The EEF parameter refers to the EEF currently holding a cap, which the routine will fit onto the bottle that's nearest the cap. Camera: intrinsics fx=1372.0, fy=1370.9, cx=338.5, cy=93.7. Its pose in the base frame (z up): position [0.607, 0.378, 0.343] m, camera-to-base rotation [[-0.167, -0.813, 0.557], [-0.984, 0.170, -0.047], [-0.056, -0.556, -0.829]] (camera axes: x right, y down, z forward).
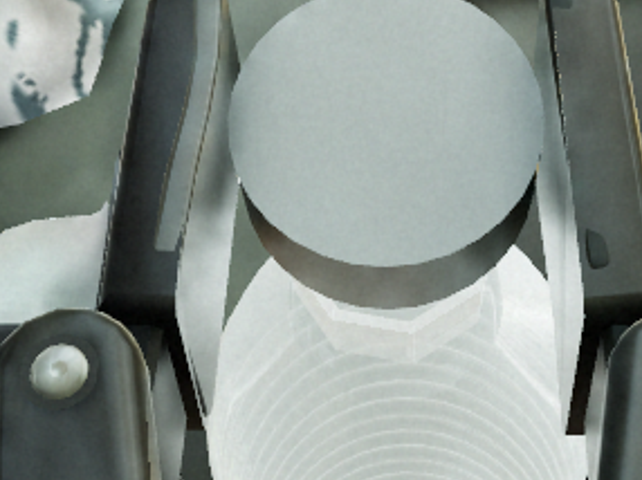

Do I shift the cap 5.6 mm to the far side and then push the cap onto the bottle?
Not yet. Tilt the cap's top 7° to the far side, pivoting on its leading end. Then make that move, and guide it straight on.
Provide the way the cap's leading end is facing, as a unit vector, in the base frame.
[0.11, -0.01, -0.99]
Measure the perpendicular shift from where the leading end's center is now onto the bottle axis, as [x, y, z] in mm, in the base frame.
[5.6, -0.8, 0.0]
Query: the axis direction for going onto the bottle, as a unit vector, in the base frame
[0.00, 0.00, -1.00]
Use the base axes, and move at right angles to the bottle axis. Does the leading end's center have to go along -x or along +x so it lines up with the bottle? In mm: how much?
+x, 5.6 mm
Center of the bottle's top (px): (391, 239)
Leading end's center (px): (387, 169)
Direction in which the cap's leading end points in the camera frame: [0.05, 0.46, 0.89]
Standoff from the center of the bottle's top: 25.7 mm
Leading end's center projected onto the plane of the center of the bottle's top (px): (393, 281)
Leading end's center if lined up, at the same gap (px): (384, 122)
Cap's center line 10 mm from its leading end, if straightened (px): (384, 115)
